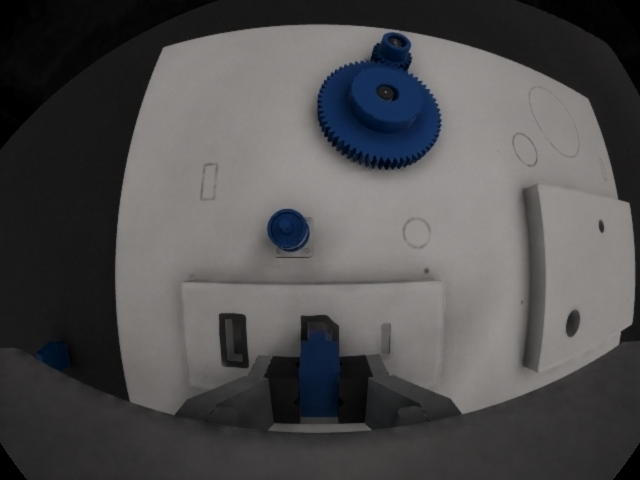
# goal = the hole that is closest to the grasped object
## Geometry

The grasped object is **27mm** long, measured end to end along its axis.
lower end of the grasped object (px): (319, 347)
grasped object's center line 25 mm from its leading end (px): (319, 393)
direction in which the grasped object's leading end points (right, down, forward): [0.00, -0.22, 0.98]
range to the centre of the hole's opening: 11.0 cm
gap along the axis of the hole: 6 mm
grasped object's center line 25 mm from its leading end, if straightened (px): (319, 372)
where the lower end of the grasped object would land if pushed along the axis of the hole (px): (319, 343)
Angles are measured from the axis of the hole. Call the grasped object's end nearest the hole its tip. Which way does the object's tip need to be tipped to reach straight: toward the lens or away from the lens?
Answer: Away from the lens, by 19°.
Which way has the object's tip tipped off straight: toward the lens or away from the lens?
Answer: Toward the lens, by 19°.
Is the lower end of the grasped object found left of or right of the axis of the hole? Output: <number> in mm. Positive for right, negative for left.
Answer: 0
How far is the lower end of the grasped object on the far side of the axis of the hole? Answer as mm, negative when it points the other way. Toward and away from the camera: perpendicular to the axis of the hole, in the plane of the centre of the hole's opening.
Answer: 0
